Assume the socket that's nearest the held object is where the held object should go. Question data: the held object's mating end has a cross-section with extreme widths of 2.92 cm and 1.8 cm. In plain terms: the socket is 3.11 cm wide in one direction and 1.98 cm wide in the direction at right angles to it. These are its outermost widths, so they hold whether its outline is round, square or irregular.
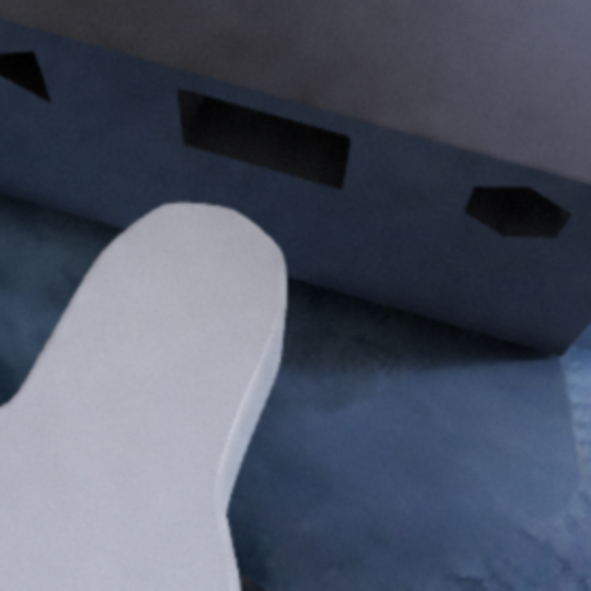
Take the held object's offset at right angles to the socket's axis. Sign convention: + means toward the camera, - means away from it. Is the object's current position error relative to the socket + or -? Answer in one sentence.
The error is +.
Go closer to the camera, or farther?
Farther.
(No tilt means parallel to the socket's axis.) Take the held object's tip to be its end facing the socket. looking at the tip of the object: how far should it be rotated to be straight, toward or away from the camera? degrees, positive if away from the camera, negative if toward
-2°
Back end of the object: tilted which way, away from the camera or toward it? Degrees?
Toward the camera, 2°
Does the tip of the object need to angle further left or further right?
Further left
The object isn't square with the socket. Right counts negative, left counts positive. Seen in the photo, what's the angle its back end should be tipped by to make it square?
-6°
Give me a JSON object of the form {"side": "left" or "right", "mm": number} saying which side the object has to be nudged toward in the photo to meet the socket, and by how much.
{"side": "left", "mm": 0.7}
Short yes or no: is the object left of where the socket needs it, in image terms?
No
